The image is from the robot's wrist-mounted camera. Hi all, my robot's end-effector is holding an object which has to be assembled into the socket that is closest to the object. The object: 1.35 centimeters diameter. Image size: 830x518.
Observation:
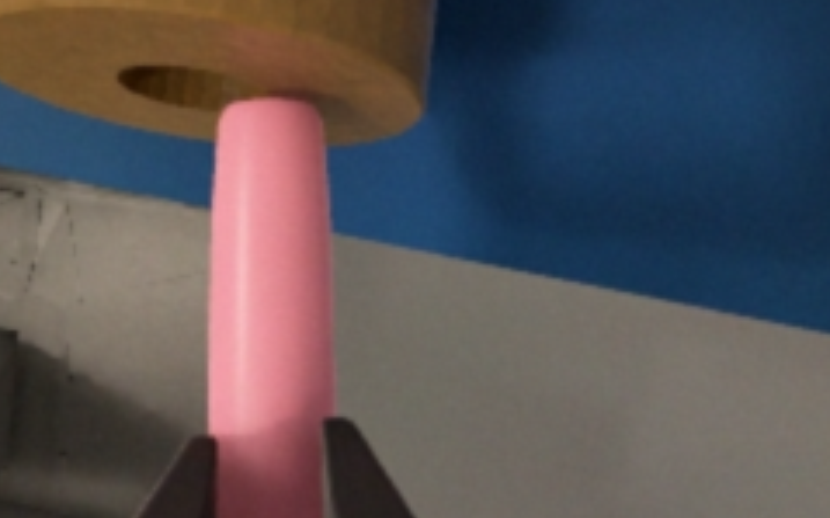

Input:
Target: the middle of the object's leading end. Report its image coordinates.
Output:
[270, 110]

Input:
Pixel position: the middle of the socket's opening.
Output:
[193, 89]

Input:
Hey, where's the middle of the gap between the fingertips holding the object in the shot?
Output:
[269, 473]

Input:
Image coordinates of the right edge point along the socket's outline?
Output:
[270, 101]

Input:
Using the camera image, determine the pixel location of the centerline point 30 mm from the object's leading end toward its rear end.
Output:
[271, 383]

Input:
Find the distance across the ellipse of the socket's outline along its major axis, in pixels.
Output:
156 px

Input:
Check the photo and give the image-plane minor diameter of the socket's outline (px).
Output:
40 px

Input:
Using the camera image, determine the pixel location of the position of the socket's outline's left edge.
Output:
[115, 78]

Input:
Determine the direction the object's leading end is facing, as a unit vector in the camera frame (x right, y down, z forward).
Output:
[0.00, -0.97, 0.23]

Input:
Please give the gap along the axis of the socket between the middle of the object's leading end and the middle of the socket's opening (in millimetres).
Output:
2.7 mm

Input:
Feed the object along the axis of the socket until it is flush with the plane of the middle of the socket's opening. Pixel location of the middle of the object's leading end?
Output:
[273, 87]

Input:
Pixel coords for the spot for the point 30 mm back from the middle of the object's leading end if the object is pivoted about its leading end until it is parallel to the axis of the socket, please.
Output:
[232, 380]

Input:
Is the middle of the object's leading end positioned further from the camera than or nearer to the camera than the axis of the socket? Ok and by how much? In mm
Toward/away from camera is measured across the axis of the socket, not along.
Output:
nearer, 6.2 mm

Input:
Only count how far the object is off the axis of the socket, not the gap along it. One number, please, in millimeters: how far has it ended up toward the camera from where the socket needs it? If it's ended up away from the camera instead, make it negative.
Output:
+6.2 mm

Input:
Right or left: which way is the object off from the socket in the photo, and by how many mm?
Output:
Right, 9.2 mm

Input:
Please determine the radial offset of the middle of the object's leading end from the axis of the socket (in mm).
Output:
11.1 mm
